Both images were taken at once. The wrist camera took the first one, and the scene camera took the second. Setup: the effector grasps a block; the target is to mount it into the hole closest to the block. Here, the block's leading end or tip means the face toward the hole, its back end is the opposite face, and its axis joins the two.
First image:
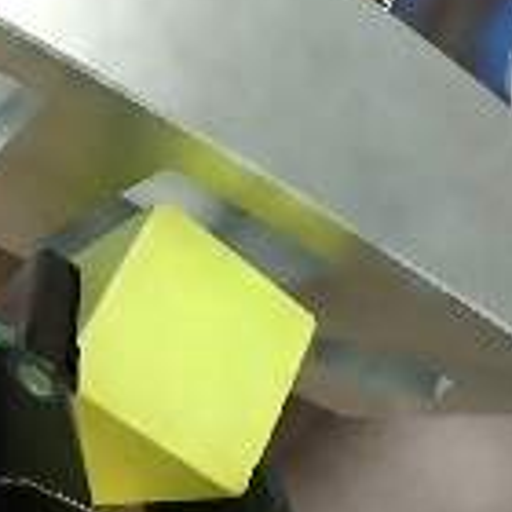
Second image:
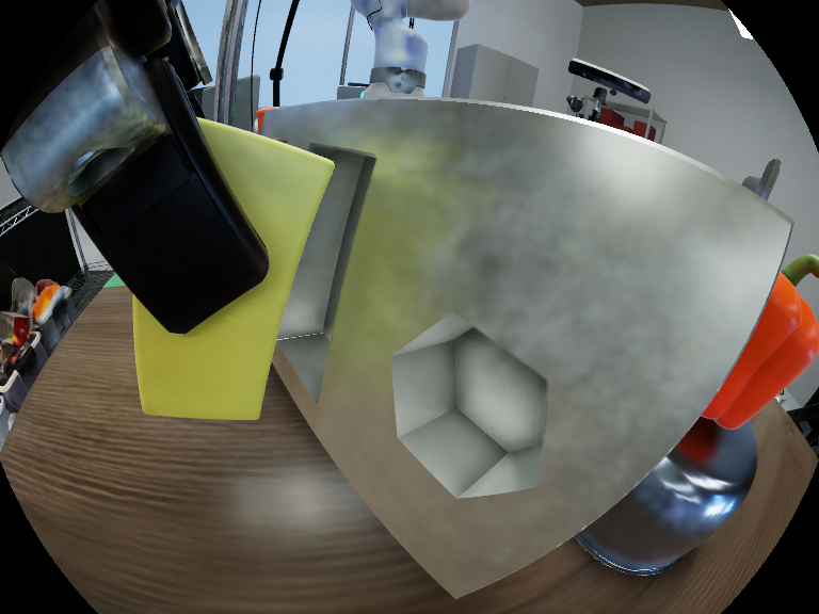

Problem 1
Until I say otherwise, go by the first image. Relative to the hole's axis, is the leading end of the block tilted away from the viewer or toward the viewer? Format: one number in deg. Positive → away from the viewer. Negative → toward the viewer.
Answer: 11
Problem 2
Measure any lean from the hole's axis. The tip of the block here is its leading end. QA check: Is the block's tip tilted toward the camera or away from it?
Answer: The tip is tilted 11° away from the camera.
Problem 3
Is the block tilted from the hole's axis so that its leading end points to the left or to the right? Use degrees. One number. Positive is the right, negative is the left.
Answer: 6
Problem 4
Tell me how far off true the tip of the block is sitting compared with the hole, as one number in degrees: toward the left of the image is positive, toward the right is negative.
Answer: -6°
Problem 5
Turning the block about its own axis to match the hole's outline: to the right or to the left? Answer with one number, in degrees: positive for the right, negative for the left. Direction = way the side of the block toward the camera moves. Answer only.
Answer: 0
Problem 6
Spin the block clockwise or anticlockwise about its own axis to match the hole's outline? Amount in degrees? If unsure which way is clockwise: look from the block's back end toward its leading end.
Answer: 0 degrees
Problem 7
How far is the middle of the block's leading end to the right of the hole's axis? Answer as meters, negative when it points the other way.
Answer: -0.0005
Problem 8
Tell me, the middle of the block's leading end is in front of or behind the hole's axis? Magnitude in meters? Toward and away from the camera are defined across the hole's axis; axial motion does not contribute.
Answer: 0.0023 m behind
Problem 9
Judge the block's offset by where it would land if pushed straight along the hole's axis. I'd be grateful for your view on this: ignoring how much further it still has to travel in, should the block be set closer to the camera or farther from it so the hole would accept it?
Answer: closer
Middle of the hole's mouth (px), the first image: (165, 255)
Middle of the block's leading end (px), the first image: (142, 305)
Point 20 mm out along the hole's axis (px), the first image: (122, 366)
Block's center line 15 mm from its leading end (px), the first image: (102, 381)
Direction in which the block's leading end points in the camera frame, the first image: [0.40, -0.79, 0.47]
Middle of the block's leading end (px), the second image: (273, 284)
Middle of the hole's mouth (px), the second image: (307, 272)
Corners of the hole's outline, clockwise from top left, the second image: (310, 142), (377, 154), (318, 405), (275, 338)
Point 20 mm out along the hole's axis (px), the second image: (226, 276)
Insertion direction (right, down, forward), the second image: [0.71, -0.09, 0.70]
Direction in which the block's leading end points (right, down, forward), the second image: [0.75, 0.12, 0.64]
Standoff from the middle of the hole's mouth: 0.0088 m
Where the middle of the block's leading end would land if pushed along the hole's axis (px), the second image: (306, 282)
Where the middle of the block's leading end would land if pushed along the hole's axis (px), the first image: (161, 258)
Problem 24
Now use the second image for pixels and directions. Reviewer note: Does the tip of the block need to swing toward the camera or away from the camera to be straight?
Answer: The tip needs to swing 5° away from the camera.
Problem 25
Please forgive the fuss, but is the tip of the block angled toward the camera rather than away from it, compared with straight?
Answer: Yes
